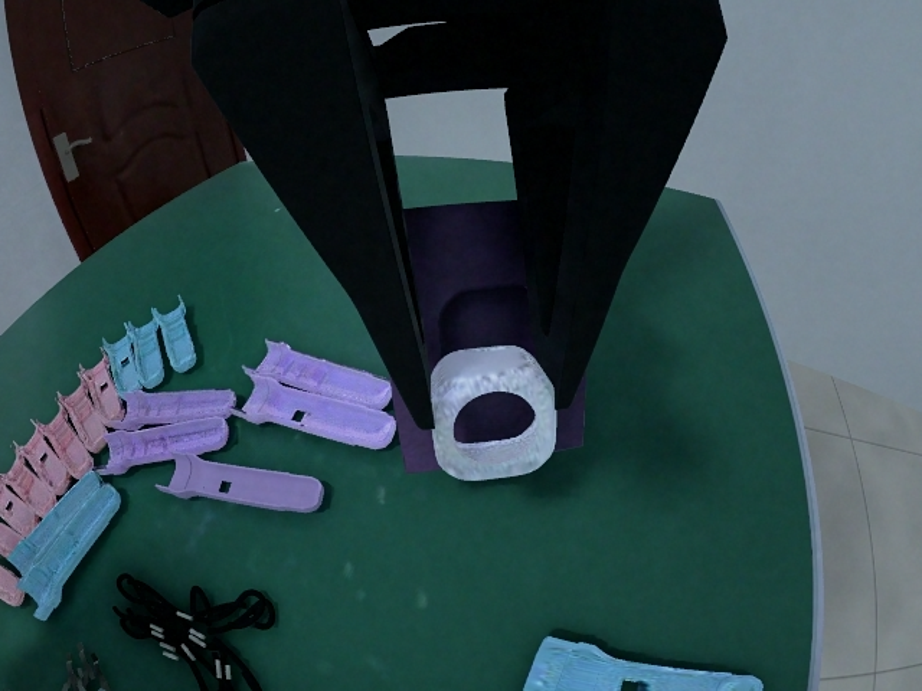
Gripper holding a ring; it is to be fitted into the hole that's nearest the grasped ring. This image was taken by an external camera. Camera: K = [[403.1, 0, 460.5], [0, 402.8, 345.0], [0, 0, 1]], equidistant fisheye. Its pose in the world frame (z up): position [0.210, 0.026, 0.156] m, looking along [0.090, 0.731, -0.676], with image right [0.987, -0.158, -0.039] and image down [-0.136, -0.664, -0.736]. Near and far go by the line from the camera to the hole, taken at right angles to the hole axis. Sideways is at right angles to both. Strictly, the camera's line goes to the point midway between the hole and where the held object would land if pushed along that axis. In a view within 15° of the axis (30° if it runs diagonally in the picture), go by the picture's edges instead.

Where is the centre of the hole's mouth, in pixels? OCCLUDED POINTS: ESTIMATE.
x=494, y=339
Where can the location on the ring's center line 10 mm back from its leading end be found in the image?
x=492, y=418
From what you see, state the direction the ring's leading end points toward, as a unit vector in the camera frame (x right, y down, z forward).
[-0.06, -0.31, 0.95]
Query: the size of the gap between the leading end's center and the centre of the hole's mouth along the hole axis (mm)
15
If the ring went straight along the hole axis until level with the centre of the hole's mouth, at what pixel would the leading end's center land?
x=476, y=375
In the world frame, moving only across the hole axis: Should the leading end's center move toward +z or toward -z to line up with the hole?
+z
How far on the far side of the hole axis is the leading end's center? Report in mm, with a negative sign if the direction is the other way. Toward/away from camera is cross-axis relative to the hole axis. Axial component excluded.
+7
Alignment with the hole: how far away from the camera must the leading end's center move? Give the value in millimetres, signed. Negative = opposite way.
-7
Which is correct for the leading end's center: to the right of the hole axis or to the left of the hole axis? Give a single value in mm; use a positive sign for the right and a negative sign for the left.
-9
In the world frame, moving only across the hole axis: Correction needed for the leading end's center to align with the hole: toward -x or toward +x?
+x
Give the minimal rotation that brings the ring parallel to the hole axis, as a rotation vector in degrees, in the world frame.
[0, 2, 3]
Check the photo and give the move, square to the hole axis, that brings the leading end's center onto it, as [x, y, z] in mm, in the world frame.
[5.7, 4.1, 8.8]
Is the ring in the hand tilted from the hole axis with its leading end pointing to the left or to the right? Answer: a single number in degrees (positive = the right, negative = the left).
+4
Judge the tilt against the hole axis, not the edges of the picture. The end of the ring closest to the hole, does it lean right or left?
It leans right.
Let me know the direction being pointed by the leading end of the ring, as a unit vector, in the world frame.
[0.06, 0.91, -0.41]
